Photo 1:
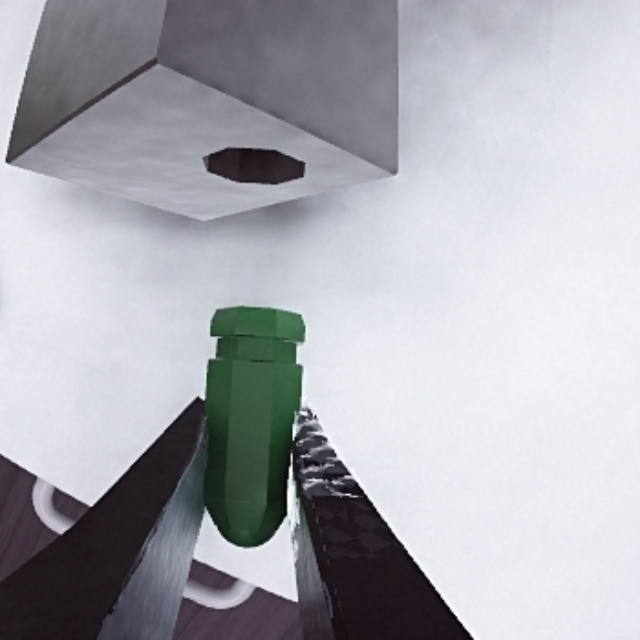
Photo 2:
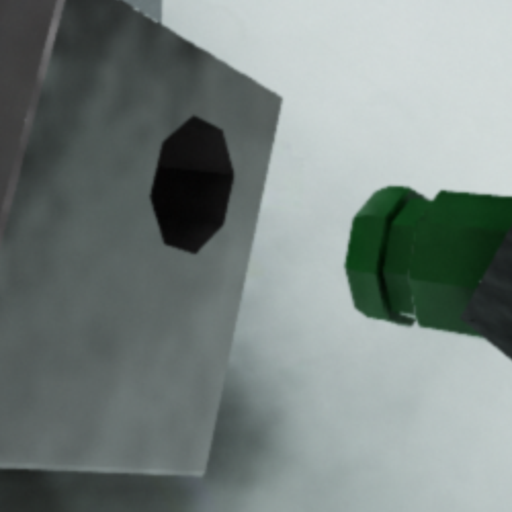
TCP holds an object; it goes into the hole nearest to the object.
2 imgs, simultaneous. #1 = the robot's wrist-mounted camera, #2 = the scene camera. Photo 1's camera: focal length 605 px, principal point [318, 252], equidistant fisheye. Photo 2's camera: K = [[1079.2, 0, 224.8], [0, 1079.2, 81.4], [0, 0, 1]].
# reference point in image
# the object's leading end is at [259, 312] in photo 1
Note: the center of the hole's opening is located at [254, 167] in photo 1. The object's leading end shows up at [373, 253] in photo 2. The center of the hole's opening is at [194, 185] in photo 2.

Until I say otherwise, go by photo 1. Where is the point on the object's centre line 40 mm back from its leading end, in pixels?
[246, 527]
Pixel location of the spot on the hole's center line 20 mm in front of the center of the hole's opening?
[245, 276]
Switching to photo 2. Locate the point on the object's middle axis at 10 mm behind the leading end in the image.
[444, 262]
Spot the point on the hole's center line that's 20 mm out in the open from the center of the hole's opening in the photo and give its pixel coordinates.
[318, 200]
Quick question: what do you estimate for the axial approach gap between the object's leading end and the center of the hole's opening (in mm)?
25 mm
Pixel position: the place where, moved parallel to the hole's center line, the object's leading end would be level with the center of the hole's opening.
[218, 230]
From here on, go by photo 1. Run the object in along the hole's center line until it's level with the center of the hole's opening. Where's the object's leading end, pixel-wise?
[269, 184]
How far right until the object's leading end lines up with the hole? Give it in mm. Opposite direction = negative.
-3
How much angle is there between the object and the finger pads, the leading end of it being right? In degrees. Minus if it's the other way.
0.1
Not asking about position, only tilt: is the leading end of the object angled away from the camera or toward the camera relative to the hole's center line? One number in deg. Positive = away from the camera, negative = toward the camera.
1.0
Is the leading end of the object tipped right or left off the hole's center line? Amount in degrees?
right, 0.3 degrees
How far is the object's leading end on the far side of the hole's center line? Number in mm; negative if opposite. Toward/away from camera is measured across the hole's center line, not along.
9
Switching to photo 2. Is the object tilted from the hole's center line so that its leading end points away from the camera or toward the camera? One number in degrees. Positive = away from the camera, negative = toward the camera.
0.8
